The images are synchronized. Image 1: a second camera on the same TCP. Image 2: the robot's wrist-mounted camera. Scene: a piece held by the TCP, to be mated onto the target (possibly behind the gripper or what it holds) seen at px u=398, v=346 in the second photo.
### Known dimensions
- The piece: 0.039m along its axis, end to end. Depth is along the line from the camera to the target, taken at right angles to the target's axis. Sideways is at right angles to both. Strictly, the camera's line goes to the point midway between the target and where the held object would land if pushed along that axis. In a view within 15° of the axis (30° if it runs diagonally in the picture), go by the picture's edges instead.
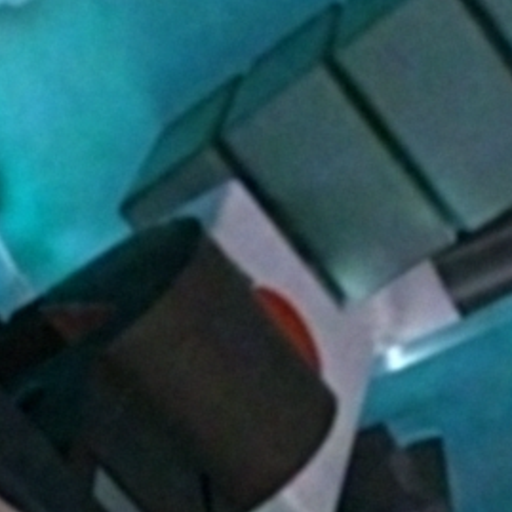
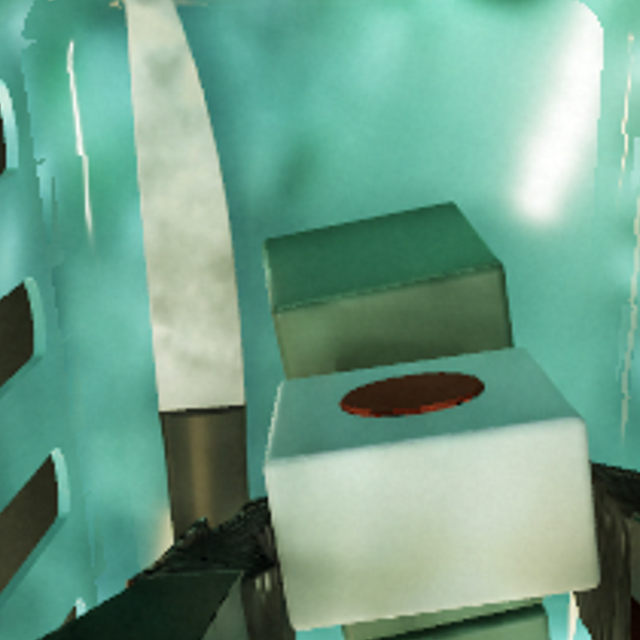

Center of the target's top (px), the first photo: (229, 263)
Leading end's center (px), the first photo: (254, 295)
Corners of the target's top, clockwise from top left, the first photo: (111, 211), (206, 141), (346, 313), (250, 374)
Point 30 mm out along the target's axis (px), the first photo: (199, 351)
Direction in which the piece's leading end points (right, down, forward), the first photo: [0.25, -0.59, 0.77]
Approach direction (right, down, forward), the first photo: [0.16, -0.46, 0.87]
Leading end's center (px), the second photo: (411, 431)
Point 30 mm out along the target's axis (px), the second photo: (433, 429)
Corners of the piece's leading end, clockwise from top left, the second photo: (277, 379), (527, 344), (541, 481), (299, 516)
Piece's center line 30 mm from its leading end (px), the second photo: (429, 500)
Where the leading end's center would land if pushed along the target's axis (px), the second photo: (395, 386)
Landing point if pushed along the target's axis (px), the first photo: (267, 249)

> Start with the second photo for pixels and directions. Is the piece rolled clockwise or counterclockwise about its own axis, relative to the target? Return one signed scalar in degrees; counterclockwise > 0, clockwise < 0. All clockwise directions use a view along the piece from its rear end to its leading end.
-3

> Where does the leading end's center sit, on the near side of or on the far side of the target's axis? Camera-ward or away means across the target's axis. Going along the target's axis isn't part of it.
Far side

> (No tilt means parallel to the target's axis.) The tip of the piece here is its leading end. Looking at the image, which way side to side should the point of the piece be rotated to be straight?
Left

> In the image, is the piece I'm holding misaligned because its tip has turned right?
Yes

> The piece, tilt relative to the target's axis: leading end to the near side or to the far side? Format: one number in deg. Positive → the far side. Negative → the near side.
11
